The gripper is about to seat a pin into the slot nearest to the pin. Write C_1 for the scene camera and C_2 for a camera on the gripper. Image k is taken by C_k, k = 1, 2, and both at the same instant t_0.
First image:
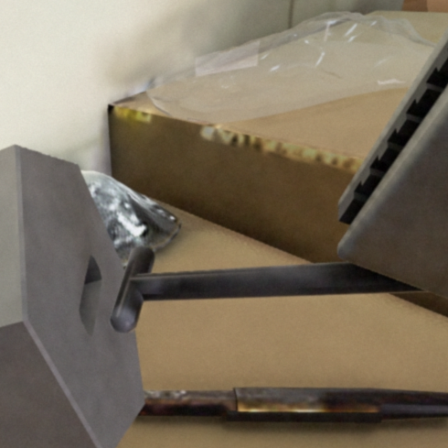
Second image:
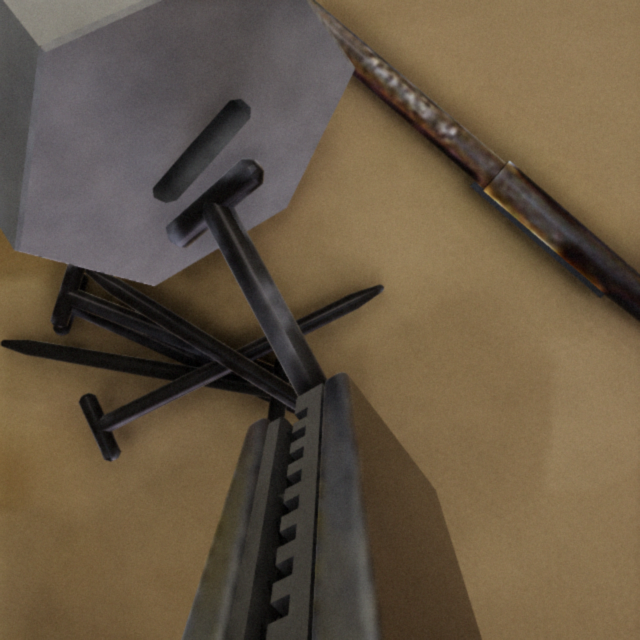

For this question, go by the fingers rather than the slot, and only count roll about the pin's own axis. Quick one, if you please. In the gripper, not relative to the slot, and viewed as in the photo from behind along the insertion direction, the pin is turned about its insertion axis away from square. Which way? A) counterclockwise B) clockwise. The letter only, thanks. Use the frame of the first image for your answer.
A

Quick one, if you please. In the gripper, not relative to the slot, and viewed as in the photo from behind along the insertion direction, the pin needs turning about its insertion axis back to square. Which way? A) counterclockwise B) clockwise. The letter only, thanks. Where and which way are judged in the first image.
B

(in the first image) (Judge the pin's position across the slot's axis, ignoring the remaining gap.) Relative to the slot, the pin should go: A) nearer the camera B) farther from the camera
B

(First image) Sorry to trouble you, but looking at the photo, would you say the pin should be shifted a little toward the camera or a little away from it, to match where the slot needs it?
away

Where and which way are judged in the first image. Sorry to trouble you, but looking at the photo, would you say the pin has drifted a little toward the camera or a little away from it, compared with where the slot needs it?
toward

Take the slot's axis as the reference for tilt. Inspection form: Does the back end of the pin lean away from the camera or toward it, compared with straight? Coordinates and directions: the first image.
The back end leans 7.3° toward the camera.

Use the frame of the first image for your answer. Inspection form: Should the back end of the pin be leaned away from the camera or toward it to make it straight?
The back end should be leaned 7.3° away from the camera.

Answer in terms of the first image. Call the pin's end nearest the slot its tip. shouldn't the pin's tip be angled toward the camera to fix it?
yes

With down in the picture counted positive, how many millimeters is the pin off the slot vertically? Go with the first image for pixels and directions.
0.6 mm

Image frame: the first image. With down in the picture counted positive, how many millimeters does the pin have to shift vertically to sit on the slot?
-0.6 mm

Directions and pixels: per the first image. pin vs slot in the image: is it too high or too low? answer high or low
low

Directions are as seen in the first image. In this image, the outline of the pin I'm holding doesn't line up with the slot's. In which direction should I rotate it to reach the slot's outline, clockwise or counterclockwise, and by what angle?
Clockwise, 9.3°.

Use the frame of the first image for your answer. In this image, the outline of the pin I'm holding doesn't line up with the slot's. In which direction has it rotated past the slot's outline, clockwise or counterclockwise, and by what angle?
Counterclockwise, 9.3°.

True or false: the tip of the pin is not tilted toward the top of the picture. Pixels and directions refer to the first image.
False

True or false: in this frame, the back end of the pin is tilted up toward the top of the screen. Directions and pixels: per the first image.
False
